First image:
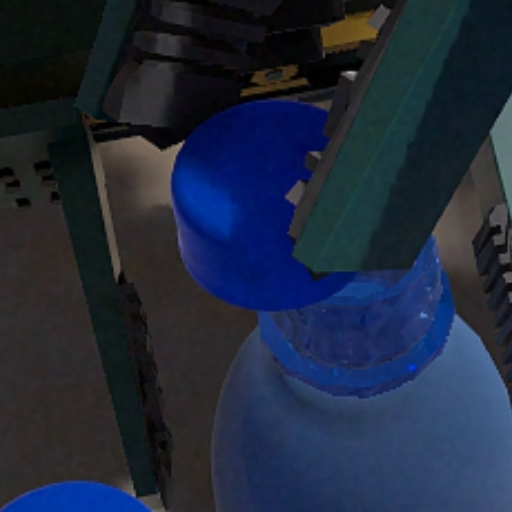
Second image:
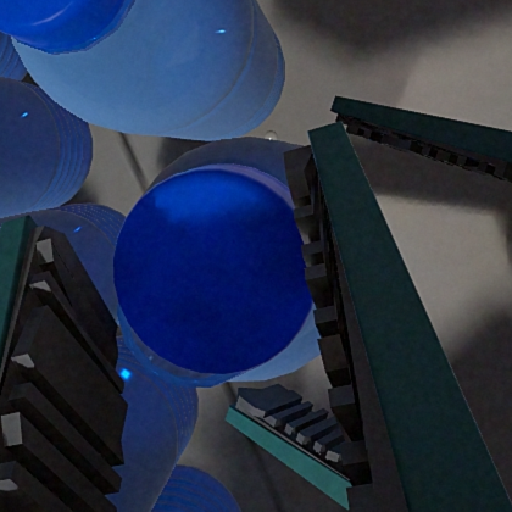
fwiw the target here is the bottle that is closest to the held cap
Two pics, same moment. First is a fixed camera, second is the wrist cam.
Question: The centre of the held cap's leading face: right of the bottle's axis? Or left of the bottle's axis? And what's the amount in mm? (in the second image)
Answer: right, 5.9 mm
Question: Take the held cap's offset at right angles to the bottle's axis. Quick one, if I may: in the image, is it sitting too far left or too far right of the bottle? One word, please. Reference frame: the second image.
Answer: right
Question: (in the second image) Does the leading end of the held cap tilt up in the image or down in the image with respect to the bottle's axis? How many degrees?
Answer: 0 deg
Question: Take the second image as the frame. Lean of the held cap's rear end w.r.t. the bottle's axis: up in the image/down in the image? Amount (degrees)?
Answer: 0 deg
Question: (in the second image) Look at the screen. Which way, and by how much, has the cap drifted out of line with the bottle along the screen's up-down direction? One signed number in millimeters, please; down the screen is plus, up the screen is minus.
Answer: -8.9 mm
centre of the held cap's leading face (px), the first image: (277,232)
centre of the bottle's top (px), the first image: (350,241)
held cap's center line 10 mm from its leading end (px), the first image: (271,185)
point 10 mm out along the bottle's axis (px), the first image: (347,195)
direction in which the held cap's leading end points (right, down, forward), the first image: [0.06, 0.53, 0.84]
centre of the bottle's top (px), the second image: (189,311)
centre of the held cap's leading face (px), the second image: (225,258)
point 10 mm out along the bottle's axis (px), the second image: (175,327)
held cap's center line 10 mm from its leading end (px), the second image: (213,269)
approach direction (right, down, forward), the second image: [0.25, -0.01, 0.97]
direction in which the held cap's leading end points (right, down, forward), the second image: [0.25, -0.01, 0.97]
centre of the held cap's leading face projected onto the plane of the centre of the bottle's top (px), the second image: (226,256)
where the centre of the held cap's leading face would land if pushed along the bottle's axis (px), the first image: (278,240)
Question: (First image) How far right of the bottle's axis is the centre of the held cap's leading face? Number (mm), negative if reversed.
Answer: -10.6
